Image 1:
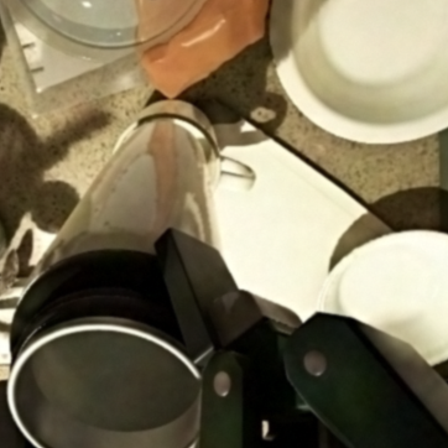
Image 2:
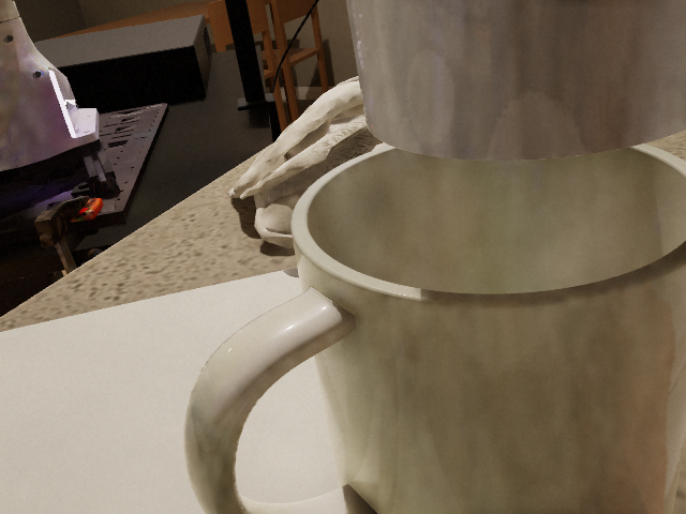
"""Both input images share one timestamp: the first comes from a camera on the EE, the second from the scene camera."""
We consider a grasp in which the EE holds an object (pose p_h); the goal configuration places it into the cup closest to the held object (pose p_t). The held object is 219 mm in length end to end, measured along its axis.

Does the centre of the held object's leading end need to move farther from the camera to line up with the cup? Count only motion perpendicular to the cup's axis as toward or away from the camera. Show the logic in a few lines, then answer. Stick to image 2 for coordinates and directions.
Image 2: leading end at (532, 98), cup at (489, 191)
Image 1: leading end at (161, 165), cup at (165, 168)
Let g be the gap along the axis, d the offset away from image 2's camera, and s the offset to the right in image 2
s ≈ 8.9 mm
In image 2 it looks 18.7 mm out along the axis: 0.91 g + 0.4 d - 0.01 s = 18.7
In image 1 it looks -3.9 mm across the axis (right is positive): -0.76 d - 0.65 s = -3.9
Solving: g = 21.7 mm, d = -2.5 mm
Final answer: yes
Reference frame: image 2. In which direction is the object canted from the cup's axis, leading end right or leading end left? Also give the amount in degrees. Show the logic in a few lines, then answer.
Leading end at (532, 98)
10 mm back along its center line: (531, 49)
If it were straight, that would be at (532, 49)
The difference has a component of 1.3 px left
At about 5.28 px/mm, that's 1.3 / 5.28 = 0.2 mm
Its tail end leans asin(0.2 / 10) = 1° that way, so its leading end points right
Final answer: right, 1°
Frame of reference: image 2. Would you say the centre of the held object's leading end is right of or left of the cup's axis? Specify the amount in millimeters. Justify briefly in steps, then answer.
Leading end at (532, 98), cup at (489, 191)
Gap along the axis ≈ 21.7 mm
Pushed straight in, it lands at (530, 195)
Its miss has a component of 40.8 px right
Scale that way ≈ 4.57 px/mm
Offset = 40.8 / 4.57 = 8.9 mm
Final answer: right, 8.9 mm
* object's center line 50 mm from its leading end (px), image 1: (156, 186)
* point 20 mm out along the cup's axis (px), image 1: (164, 175)
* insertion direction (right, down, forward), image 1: [0.07, -0.34, 0.94]
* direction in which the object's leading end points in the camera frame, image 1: [0.05, -0.36, 0.93]
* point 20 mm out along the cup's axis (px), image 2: (488, 106)
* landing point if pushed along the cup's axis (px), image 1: (163, 158)
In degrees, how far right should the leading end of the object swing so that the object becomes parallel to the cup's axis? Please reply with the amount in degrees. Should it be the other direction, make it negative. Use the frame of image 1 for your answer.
1
